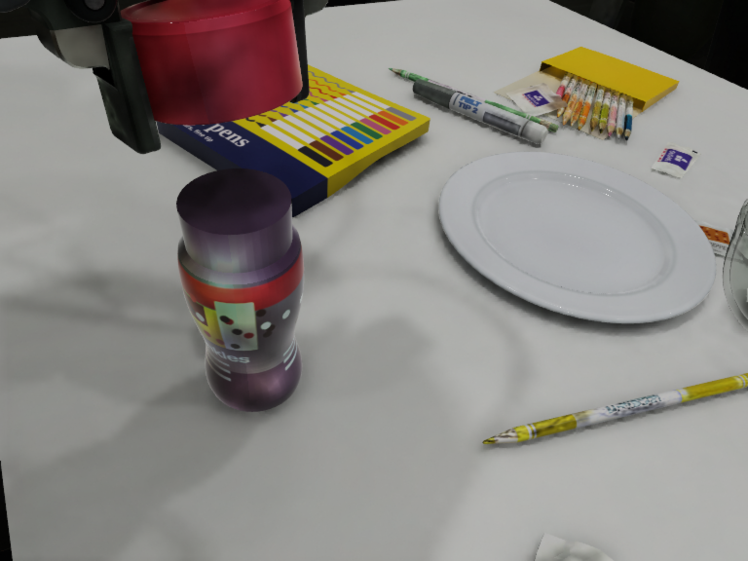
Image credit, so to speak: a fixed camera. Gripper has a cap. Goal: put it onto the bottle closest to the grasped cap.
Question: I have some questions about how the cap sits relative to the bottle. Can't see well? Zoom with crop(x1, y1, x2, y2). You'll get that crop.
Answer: crop(30, 0, 450, 420)
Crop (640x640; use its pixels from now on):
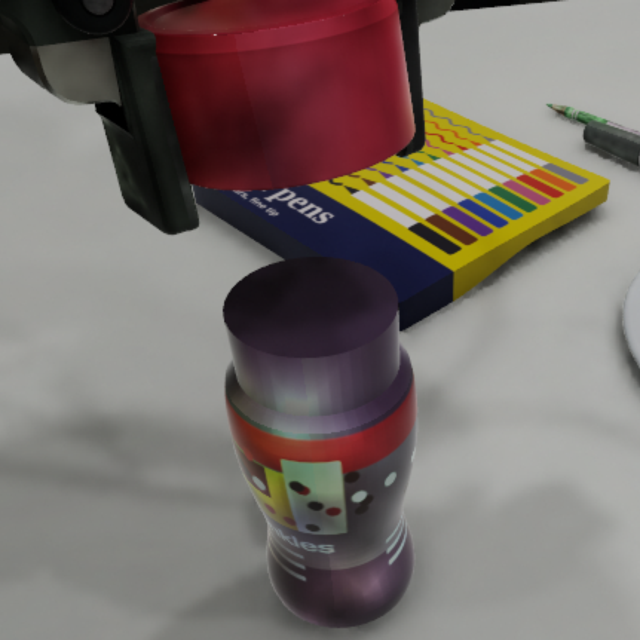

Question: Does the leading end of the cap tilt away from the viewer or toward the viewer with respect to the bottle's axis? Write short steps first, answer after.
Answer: If it were straight, the cap would be seen about 65° from end-on
It's seen about 73° from end-on
Its top leans 73 - 65 = 8° away from the viewer, so its leading end points toward the viewer
Final answer: Toward

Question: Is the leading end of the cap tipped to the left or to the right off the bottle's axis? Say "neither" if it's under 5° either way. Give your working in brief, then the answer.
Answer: Leading end at [296, 144]
20 mm back along its center line: [273, 43]
If it were straight, that would be at [286, 46]
The difference has a component of 13.2 px to the left
At about 5.27 px/mm, that's 13.2 / 5.27 = 2.5 mm
Its top leans asin(2.5 / 20) = 7° that way, so its leading end points to the right
Final answer: Right
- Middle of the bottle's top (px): [312, 302]
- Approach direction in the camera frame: [-0.08, 0.73, 0.68]
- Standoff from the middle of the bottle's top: 40.1 mm
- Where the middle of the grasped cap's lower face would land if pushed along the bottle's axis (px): [313, 301]
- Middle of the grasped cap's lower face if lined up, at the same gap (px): [295, 145]
